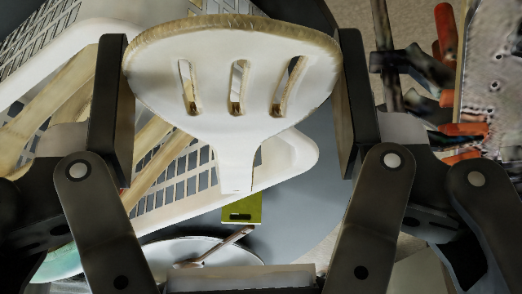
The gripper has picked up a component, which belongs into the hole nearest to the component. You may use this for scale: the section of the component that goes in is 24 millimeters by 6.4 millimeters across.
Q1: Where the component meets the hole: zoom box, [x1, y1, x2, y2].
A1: [190, 160, 290, 260]
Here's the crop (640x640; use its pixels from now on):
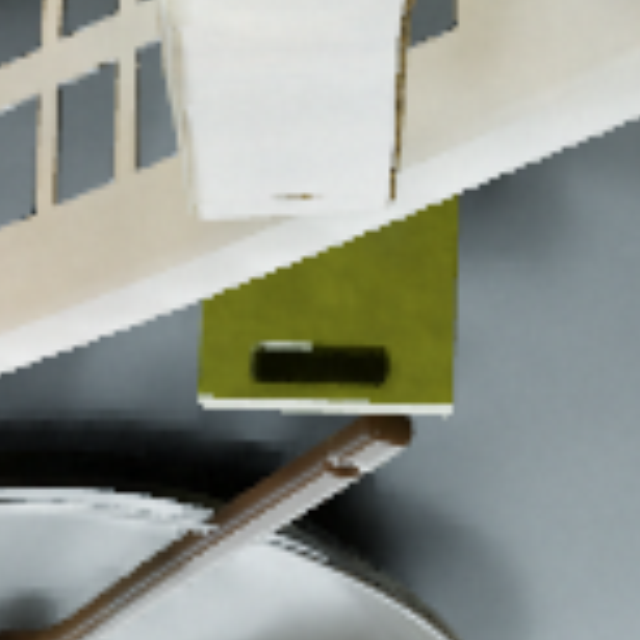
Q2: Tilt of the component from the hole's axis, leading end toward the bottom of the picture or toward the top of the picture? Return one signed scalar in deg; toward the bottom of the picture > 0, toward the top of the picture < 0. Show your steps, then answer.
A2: Leading end at (289, 189)
50 mm back along its center line: (294, 129)
If it were straight, that would be at (276, 135)
The difference has a component of 6.8 px toward the top of the picture
At about 9.87 px/mm, that's 6.8 / 9.87 = 0.7 mm
Its back end leans asin(0.7 / 50) = 1° that way, so its leading end points toward the bottom of the picture
So: 1
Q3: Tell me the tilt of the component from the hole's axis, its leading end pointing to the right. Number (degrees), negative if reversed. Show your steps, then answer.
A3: Leading end at (289, 189)
50 mm back along its center line: (294, 129)
If it were straight, that would be at (276, 135)
The difference has a component of 17.7 px to the right
At about 9.86 px/mm, that's 17.7 / 9.86 = 1.8 mm
Its back end leans asin(1.8 / 50) = 2° that way, so its leading end points to the left
So: -2
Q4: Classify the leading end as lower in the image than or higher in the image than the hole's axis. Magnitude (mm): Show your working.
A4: Leading end at (289, 189), hole at (318, 364)
Gap along the axis ≈ 228.3 mm
Pushed straight in, it lands at (323, 329)
Its miss has a component of 35.0 px toward the top of the picture
Scale that way ≈ 5.75 px/mm
Offset = 35.0 / 5.75 = 6.1 mm
So: 6.1 mm higher
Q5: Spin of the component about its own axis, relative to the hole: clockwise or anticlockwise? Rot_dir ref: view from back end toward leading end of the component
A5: anticlockwise
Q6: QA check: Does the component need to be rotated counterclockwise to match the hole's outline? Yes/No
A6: No
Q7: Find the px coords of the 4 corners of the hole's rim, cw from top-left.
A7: (249, 341), (389, 346), (388, 386), (248, 381)
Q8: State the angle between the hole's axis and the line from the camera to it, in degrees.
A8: 4
